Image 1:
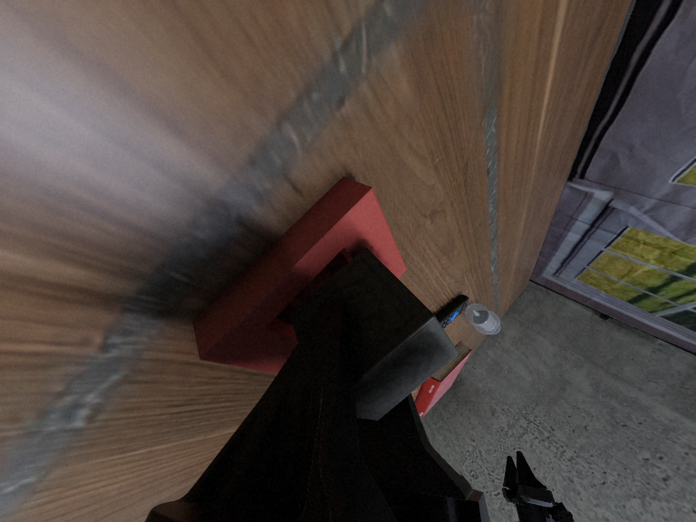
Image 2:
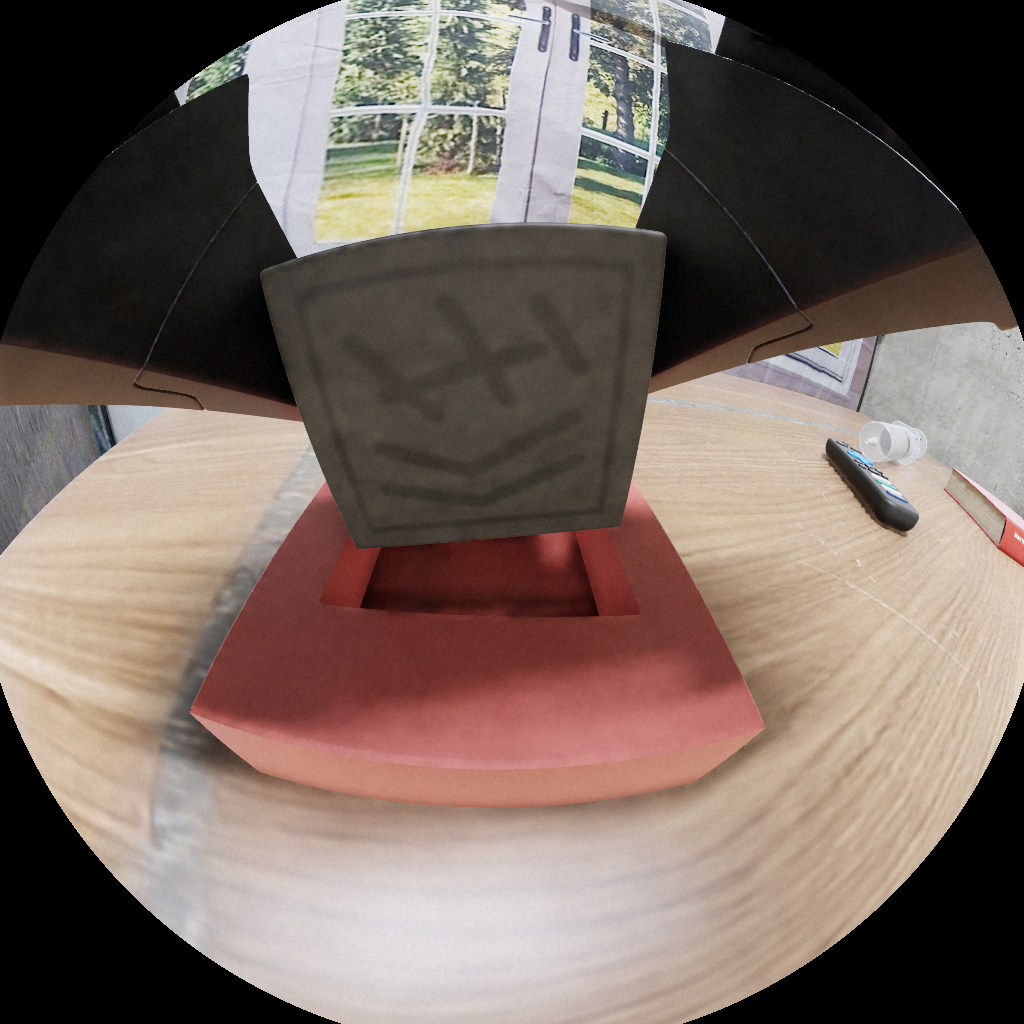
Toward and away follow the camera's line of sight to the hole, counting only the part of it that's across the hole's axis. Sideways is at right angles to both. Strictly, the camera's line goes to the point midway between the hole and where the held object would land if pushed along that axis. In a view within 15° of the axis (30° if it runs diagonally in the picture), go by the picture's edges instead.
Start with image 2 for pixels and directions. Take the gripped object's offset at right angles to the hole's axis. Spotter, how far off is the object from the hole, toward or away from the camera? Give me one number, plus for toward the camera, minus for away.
-11.3 mm
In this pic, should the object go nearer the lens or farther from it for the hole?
Nearer
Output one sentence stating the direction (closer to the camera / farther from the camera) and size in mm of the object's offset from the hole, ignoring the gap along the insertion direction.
The object is 11.3 mm farther from the camera.
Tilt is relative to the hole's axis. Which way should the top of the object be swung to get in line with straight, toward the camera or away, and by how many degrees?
Away from the camera, 10°
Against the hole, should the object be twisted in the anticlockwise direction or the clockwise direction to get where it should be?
clockwise
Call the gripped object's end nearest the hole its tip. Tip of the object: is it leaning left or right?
Right.
